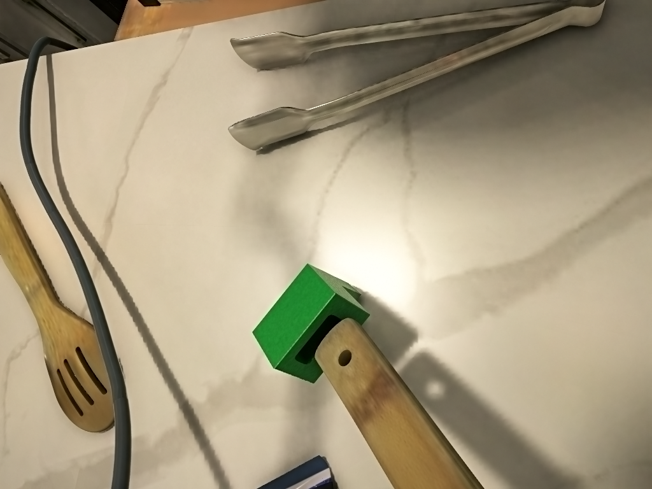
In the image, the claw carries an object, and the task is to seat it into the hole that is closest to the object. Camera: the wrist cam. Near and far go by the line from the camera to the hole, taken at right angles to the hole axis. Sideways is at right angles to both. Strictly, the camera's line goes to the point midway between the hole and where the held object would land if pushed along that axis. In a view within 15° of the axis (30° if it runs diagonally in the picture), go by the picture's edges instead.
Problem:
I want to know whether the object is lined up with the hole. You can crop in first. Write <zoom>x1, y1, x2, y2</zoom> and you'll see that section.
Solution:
<zoom>210, 189, 510, 489</zoom>
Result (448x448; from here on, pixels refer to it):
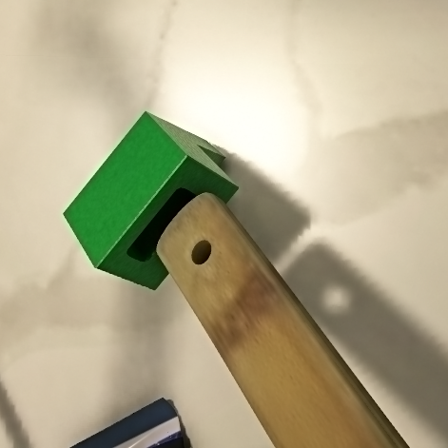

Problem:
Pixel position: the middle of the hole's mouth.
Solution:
(162, 225)

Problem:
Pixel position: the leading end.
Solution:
(183, 218)

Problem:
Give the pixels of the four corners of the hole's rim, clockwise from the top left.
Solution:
(179, 185), (200, 197), (146, 263), (123, 254)

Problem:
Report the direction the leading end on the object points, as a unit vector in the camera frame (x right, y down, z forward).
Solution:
[-0.39, -0.41, 0.82]

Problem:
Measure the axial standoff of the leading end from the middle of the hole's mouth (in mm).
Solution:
2.6 mm

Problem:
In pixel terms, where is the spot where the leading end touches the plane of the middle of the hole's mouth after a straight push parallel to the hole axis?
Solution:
(179, 214)

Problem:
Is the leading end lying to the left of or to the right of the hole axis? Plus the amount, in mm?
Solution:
Right, 6.2 mm

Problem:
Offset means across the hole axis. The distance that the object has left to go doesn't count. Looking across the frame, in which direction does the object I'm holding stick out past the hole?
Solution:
To the right.

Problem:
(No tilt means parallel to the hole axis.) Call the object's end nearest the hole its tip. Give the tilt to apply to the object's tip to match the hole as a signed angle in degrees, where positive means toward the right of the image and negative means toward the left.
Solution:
-4°

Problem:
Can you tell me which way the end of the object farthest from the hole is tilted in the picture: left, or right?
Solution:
Left

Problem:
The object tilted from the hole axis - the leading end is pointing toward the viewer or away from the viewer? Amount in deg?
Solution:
Away, 5°
